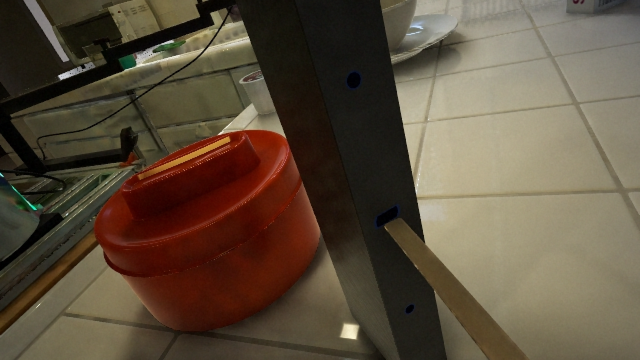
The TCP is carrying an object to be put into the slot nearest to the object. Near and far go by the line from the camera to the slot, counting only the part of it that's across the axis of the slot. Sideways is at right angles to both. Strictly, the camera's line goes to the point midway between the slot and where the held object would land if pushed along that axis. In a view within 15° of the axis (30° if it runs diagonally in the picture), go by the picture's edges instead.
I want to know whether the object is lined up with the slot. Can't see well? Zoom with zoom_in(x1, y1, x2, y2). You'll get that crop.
zoom_in(330, 170, 500, 340)
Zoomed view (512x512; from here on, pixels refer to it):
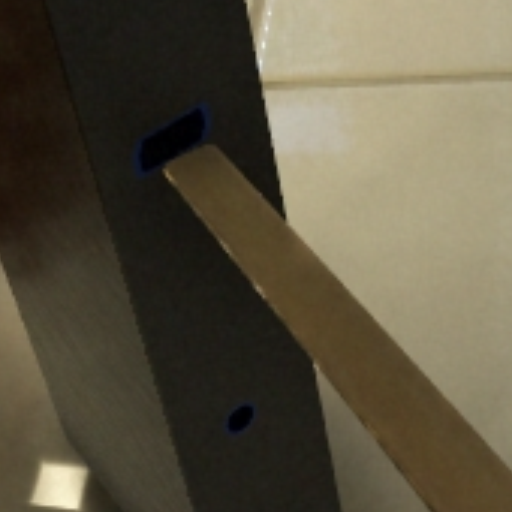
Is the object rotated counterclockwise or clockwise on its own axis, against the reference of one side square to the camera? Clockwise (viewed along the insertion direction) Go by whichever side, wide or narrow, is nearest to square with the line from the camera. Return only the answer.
clockwise
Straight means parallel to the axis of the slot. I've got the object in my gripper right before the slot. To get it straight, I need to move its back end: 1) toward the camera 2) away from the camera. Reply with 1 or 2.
2
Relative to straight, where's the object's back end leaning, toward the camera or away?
It's leaning toward the camera.
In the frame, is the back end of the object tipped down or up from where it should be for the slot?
down
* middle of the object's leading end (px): [188, 158]
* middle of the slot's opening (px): [172, 140]
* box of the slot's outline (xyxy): [139, 109, 204, 171]
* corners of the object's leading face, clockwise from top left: [160, 164], [213, 140], [216, 151], [164, 175]
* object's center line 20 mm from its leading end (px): [294, 292]
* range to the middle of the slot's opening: 10.8 cm
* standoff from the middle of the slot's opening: 0.3 cm
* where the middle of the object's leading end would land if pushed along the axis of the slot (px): [169, 143]
